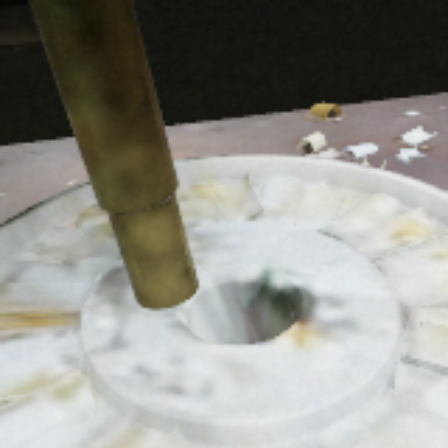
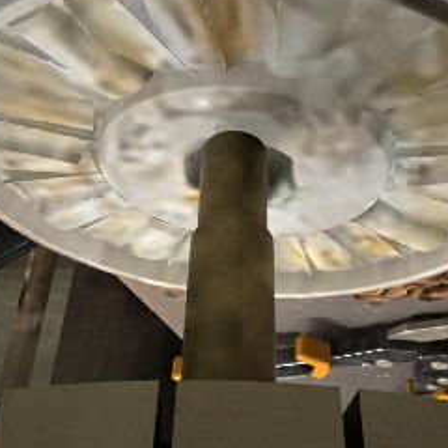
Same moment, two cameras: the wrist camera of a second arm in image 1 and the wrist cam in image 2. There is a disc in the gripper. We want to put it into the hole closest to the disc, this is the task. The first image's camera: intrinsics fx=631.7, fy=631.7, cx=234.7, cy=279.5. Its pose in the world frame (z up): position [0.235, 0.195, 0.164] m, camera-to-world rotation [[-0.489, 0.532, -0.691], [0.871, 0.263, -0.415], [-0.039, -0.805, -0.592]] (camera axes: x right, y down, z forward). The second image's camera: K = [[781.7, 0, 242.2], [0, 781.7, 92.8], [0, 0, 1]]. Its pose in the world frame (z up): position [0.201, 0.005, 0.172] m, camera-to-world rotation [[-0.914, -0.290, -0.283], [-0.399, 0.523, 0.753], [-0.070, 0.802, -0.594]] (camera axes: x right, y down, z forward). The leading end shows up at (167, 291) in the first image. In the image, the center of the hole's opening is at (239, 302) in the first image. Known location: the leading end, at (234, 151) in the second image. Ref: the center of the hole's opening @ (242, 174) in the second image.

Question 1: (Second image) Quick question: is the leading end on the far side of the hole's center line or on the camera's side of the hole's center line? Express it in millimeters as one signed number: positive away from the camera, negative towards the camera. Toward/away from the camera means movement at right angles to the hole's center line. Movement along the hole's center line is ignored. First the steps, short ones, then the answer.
The second image: leading end at (234, 151), hole at (242, 174)
The first image: leading end at (167, 291), hole at (239, 302)
Let g be the gap along the axis, d the offset away from the second image's camera, and s the offset to the right in the second image
s ≈ -2.1 mm
In the second image it looks -4.4 mm out along the axis: 0.86 g + 0.51 d = -4.4
In the first image it looks -14.3 mm across the axis (right is positive): 0.99 d + 0.17 s = -14.3
Solving: g = 3.2 mm, d = -14.1 mm
Final answer: -14.1

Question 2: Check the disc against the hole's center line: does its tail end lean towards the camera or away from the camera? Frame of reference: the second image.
towards

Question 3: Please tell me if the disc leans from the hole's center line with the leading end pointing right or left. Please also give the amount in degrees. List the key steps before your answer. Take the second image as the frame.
Leading end at (234, 151)
50 mm back along its center line: (228, 390)
If it were straight, that would be at (211, 406)
The difference has a component of 15.2 px right
At about 6.18 px/mm, that's 15.2 / 6.18 = 2.5 mm
Its tail end leans asin(2.5 / 50) = 3° that way, so its leading end points left
Final answer: 3 degrees left

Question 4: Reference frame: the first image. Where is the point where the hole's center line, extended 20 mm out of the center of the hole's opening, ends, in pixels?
(235, 217)

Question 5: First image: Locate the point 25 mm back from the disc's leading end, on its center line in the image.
(133, 178)

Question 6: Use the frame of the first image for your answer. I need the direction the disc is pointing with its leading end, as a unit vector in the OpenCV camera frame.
[0.19, 0.83, 0.52]

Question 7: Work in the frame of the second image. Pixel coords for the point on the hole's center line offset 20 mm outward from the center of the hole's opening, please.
(235, 258)

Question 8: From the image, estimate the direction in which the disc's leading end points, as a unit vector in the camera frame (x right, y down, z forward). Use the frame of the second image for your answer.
[0.01, -0.70, 0.71]

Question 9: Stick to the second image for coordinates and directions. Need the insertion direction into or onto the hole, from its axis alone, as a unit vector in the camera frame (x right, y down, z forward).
[0.07, -0.80, 0.59]

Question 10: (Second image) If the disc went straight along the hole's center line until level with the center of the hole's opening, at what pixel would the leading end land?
(235, 138)

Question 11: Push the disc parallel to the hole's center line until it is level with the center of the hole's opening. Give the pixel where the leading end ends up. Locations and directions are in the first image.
(169, 304)

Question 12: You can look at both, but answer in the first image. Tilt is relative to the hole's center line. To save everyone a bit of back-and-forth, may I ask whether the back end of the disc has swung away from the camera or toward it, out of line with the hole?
Away

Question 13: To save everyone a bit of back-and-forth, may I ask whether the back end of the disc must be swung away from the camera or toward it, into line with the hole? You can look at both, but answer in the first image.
Toward

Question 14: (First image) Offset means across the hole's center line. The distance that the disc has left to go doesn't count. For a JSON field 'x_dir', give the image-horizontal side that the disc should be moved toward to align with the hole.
right
